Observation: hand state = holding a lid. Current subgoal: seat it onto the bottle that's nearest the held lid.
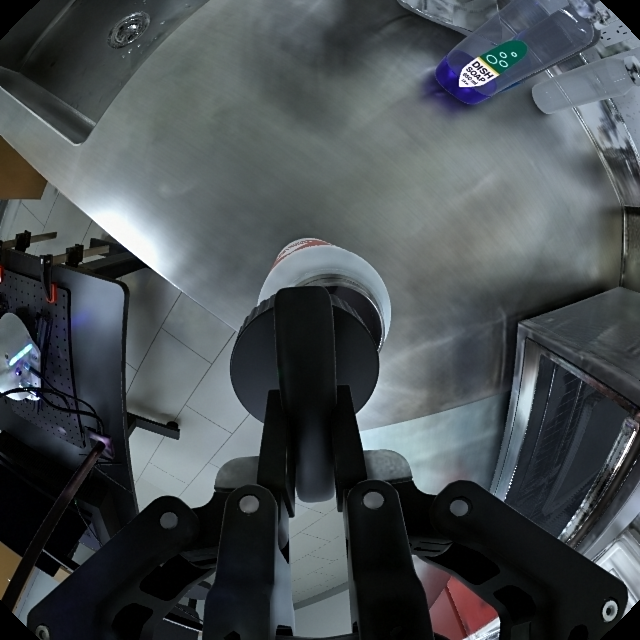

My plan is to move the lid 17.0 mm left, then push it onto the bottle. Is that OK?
Not yet. That move goes the wrong way. Shift the lid 17.0 mm right. Then push it straight on.
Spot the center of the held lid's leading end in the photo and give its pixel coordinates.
[303, 354]
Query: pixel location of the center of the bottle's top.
[332, 336]
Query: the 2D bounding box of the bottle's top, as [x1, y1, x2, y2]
[277, 282, 385, 383]
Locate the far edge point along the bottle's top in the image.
[342, 382]
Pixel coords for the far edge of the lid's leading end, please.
[317, 408]
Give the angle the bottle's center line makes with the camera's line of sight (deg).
22.5 degrees
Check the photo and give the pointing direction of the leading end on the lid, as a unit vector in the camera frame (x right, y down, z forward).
[-0.09, -0.31, 0.95]
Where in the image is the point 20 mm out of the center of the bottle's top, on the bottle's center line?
[338, 351]
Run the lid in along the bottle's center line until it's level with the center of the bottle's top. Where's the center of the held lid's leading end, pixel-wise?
[302, 346]
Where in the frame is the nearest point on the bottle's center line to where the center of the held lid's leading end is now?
[335, 344]
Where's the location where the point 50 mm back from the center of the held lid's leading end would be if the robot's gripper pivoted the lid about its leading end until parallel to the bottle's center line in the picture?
[309, 412]
